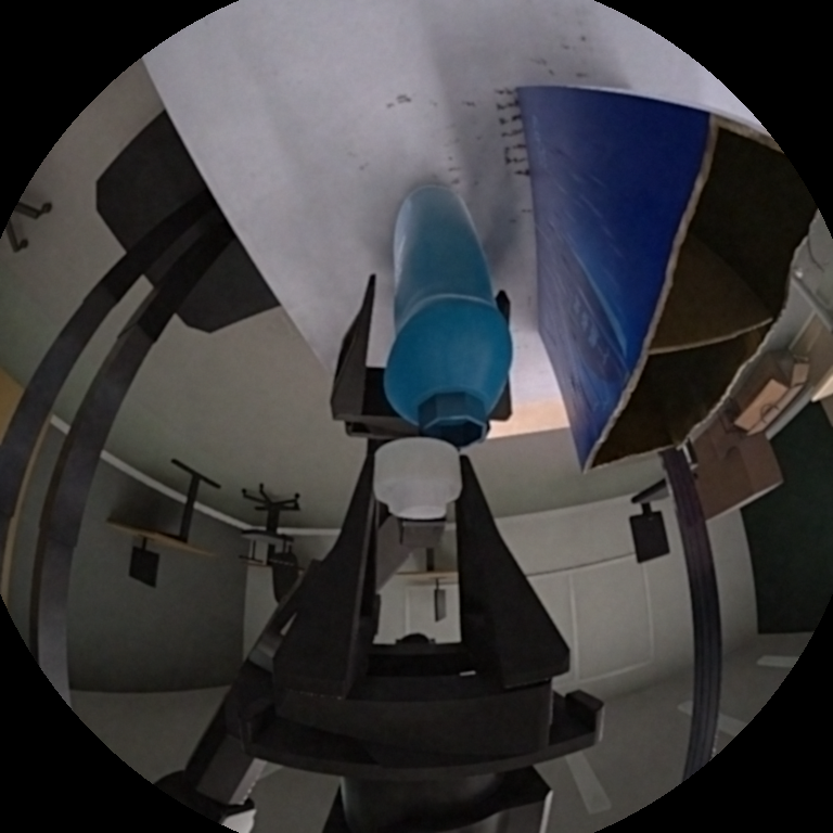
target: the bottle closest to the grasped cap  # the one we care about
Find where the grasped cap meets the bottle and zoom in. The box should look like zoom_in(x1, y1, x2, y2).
zoom_in(290, 360, 520, 590)
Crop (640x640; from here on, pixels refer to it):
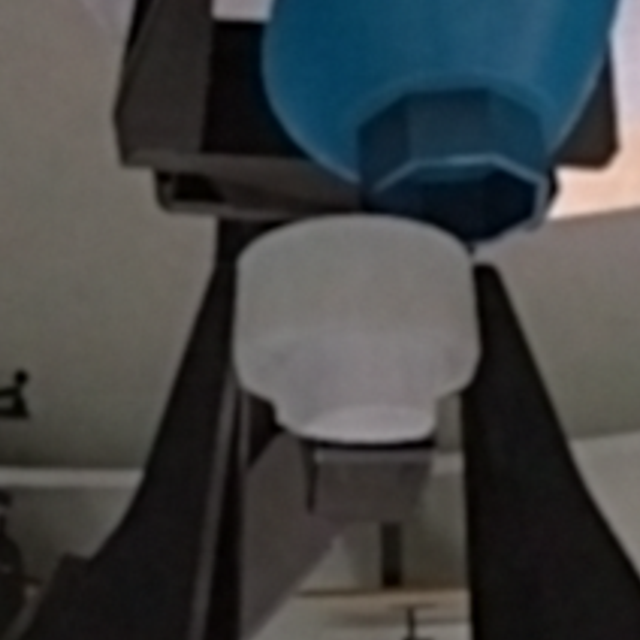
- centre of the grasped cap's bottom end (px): (354, 275)
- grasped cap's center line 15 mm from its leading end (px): (356, 379)
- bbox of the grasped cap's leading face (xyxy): [237, 217, 471, 320]
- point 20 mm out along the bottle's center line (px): (466, 350)
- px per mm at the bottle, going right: 7.5
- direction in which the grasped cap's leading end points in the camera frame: [-0.01, -0.83, 0.56]
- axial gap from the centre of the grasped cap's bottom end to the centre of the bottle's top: 6 mm
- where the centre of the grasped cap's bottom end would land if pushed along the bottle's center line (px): (354, 234)
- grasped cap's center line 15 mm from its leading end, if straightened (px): (356, 380)
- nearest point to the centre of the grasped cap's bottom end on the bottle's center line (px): (458, 250)
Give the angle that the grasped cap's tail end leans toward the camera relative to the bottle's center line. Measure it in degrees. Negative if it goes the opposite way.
1
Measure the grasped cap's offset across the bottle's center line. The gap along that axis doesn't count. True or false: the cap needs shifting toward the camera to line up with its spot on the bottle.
True
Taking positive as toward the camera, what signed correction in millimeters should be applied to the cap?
+6 mm
